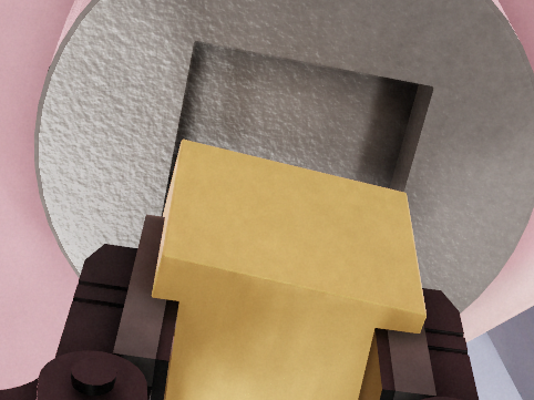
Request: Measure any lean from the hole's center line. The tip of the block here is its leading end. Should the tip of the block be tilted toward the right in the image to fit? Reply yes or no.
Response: no

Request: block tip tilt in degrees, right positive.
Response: 2

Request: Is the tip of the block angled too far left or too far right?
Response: Too far right

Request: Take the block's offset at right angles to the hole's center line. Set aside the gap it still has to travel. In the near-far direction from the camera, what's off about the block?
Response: It's too far from the camera.

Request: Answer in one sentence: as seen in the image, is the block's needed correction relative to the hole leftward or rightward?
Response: Its needed correction is rightward.

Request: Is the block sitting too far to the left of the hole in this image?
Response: Yes

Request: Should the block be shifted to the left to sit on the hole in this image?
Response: No

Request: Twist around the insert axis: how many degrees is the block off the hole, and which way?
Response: 3°, clockwise

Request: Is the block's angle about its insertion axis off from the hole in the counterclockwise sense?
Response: No.

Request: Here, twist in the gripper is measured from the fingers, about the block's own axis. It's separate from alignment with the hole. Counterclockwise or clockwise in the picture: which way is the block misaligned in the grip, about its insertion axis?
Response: clockwise

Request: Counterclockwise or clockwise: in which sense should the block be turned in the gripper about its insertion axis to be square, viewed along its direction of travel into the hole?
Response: Counterclockwise
